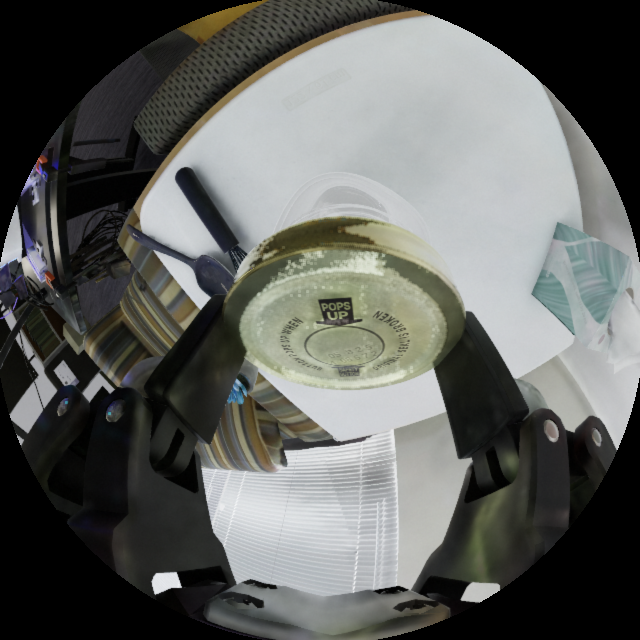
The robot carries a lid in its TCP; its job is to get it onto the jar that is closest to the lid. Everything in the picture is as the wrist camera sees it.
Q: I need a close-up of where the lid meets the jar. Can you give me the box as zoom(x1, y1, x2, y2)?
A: zoom(150, 110, 530, 490)
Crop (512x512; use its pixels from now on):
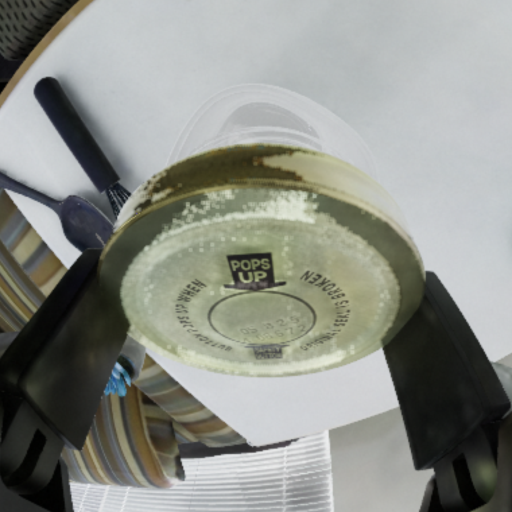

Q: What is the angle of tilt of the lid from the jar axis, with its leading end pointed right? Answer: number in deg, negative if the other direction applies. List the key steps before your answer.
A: Leading end at (261, 281)
10 mm back along its center line: (260, 321)
If it were straight, that would be at (260, 310)
The difference has a component of 0.5 px right
At about 5.12 px/mm, that's 0.5 / 5.12 = 0.1 mm
Its tail end leans asin(0.1 / 10) = 1° that way, so its leading end points left
So: -1

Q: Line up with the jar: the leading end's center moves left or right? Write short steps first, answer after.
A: Leading end at (261, 281), jar at (267, 252)
Gap along the axis ≈ 13.1 mm
Pushed straight on, it lands at (262, 253)
Its miss has a component of 5.3 px left
Scale that way ≈ 3.92 px/mm
Offset = 5.3 / 3.92 = 1.4 mm
So: Right

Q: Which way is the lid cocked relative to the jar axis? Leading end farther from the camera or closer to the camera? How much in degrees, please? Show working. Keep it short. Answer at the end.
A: Leading end at (261, 281)
10 mm back along its center line: (260, 321)
If it were straight, that would be at (260, 310)
The difference has a component of 12.9 px farther from the camera
At about 3.93 px/mm, that's 12.9 / 3.93 = 3.3 mm
Its tail end leans asin(3.3 / 10) = 19° that way, so its leading end points closer to the camera
So: 19 degrees closer
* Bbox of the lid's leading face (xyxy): [112, 141, 410, 345]
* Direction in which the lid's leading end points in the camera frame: [0.08, -0.80, 0.60]
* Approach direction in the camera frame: [0.11, -0.55, 0.83]
